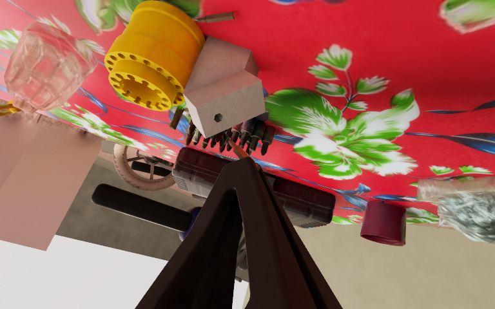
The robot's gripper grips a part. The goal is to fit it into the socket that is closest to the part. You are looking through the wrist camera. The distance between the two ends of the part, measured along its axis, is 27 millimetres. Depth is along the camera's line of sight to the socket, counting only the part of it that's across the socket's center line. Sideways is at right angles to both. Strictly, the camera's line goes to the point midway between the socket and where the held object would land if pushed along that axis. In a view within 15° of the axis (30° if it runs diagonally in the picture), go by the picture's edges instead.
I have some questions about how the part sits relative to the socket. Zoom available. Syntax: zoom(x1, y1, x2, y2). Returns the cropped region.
zoom(160, 80, 260, 180)
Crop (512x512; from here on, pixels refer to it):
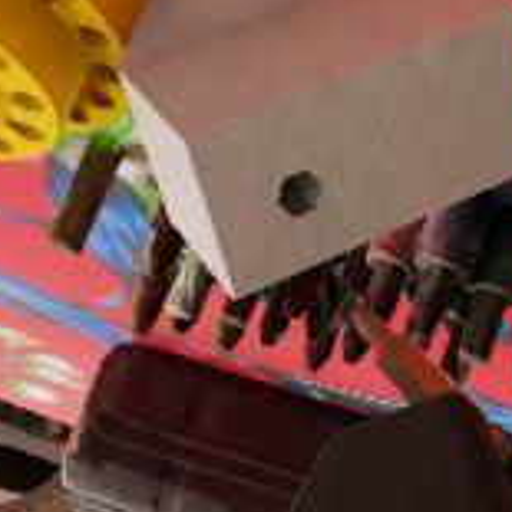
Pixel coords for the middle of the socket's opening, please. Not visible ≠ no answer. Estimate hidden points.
x=300, y=194
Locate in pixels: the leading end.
x=356, y=310
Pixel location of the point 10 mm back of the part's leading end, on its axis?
x=402, y=360
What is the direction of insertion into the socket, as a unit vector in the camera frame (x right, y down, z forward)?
[-0.48, -0.51, 0.72]
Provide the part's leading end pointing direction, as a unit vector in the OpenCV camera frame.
[-0.48, -0.50, 0.72]
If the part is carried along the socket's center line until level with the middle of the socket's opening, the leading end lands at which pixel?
x=263, y=210
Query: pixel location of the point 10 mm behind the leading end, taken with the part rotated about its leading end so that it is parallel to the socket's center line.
x=402, y=361
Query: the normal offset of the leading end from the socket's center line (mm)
4.6
